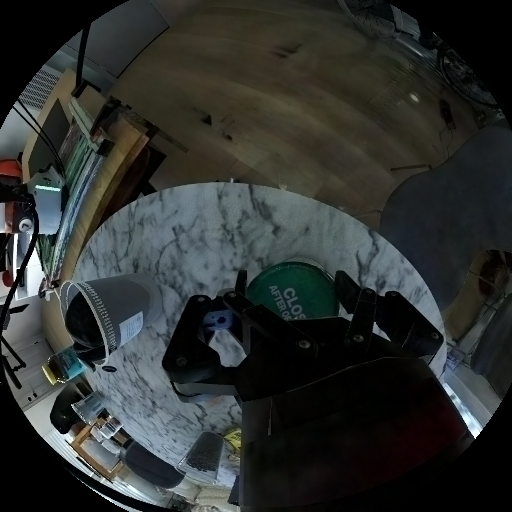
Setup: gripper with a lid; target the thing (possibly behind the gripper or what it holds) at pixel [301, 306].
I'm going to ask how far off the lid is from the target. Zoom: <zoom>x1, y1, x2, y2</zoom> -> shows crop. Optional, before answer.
<zoom>190, 200, 380, 390</zoom>
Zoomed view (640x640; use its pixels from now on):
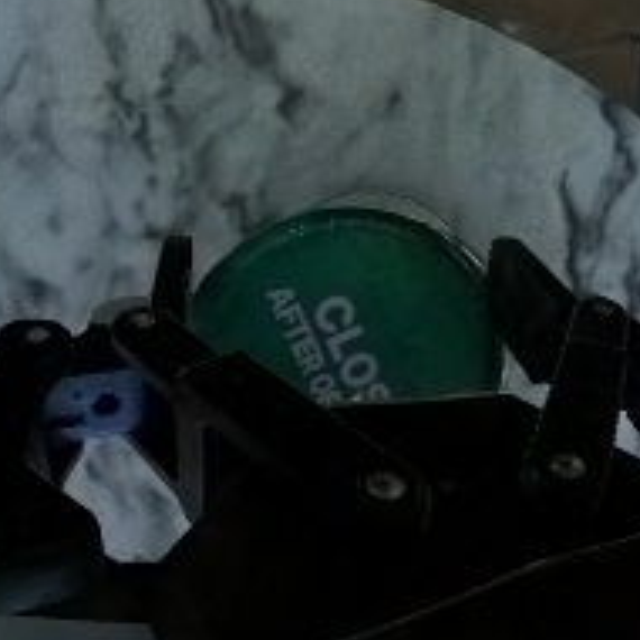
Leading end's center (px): [339, 371]
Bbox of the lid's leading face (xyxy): [172, 205, 493, 514]
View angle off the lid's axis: 22°
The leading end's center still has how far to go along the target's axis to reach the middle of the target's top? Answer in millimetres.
Can't tell exactly from this far: roughly 4 to 25 mm. A closer look would help.
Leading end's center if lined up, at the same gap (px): [380, 388]
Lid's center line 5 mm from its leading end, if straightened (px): [339, 378]
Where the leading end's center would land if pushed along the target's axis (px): [340, 342]
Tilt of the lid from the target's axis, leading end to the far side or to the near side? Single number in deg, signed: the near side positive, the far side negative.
-2
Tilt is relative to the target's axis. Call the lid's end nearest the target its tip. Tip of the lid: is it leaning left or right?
Left.
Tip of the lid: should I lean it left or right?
Right.
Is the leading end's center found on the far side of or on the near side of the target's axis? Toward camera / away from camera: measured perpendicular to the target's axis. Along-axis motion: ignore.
Near side
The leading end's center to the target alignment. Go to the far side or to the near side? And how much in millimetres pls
5.7 mm to the far side
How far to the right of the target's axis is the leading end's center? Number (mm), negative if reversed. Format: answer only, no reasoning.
-10.3
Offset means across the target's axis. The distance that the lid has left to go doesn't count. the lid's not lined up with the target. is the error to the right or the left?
to the left
